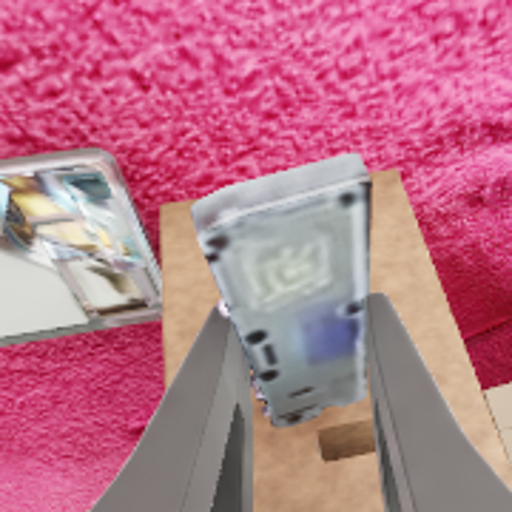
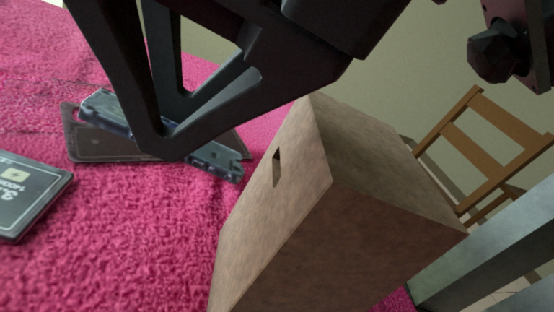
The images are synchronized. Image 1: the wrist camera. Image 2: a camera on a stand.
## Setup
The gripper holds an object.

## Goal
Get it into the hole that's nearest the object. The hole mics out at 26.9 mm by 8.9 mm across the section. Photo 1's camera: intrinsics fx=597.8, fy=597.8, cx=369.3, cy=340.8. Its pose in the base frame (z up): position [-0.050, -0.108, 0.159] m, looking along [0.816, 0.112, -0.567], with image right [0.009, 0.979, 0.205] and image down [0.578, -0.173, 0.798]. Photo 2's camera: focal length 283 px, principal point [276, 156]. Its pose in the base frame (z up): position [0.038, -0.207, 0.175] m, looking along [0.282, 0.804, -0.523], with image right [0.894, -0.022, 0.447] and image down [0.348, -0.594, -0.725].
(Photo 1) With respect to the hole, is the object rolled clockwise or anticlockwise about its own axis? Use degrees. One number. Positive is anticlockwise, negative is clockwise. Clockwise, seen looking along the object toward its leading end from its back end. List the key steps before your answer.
Across its leading end, its midline runs from [277, 421] to [358, 394]
Matched to the hole, that would run from [276, 416] to [360, 399]
So it's rolled about 8° anticlockwise
Answer: 8
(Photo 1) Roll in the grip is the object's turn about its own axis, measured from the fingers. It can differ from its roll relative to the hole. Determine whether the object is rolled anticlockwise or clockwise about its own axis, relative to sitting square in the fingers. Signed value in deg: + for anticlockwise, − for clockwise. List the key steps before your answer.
Across its leading end, its midline runs from [277, 421] to [358, 394]
Square in the fingers, that would run from [275, 411] to [361, 404]
So it's rolled about 15° anticlockwise
Answer: 15
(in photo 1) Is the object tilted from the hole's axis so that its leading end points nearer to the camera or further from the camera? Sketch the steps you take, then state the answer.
If it were straight, the object would be seen about 29° from end-on
It's seen about 24° from end-on
Its back end leans 29 - 24 = 5° nearer to the camera, so its leading end points further from the camera
Answer: further
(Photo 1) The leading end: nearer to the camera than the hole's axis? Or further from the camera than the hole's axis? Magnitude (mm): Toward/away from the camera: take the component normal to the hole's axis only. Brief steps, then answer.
Photo 1: leading end at [318, 408], hole at [369, 435]
Photo 2: leading end at [242, 169], hole at [276, 166]
Let g be the gap along the axis, d the offset away from photo 1's camera, and s the offset to the right in photo 1
s ≈ -11.0 mm
In photo 1 it looks 6.1 mm out along the axis: 0.44 g + 0.89 d + 0.08 s = 6.1
In photo 2 it looks 13.9 mm out along the axis: 0.96 g + 0.19 d + 0.22 s = 13.9
Solving: g = 17.1 mm, d = -0.6 mm
Answer: nearer, 0.6 mm
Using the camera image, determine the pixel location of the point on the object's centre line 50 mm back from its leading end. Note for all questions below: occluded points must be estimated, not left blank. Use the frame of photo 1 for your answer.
[291, 268]
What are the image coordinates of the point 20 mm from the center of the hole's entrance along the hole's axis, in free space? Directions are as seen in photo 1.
[369, 393]
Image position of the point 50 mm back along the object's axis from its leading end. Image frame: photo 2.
[130, 119]
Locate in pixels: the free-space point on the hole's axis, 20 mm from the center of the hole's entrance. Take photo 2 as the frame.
[239, 152]
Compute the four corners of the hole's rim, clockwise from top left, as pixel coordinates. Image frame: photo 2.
[279, 145], [281, 178], [272, 191], [271, 157]
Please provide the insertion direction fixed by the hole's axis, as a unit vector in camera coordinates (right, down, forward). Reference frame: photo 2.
[0.89, 0.35, 0.28]
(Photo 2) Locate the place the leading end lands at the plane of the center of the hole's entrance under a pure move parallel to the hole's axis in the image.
[276, 181]
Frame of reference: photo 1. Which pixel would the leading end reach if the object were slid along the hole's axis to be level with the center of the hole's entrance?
[324, 443]
